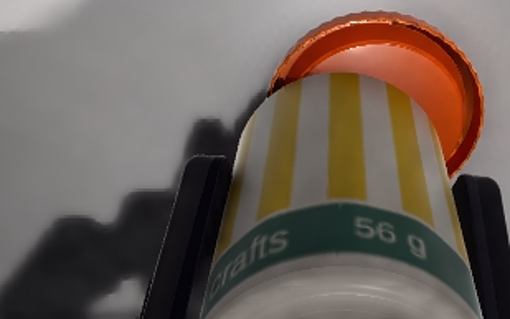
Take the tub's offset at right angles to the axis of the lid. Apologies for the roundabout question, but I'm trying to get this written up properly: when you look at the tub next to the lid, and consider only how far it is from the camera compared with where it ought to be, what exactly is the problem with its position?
It's too far from the camera
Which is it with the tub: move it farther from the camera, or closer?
Move it closer to the camera, 6.4 mm.
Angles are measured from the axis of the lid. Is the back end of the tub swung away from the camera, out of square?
No
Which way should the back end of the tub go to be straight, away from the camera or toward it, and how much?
Away from the camera, 7 degrees.
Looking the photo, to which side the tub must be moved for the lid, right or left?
Right
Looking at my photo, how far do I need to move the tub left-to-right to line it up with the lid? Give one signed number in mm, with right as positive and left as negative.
+8.9 mm
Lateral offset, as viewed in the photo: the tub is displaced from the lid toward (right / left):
Left
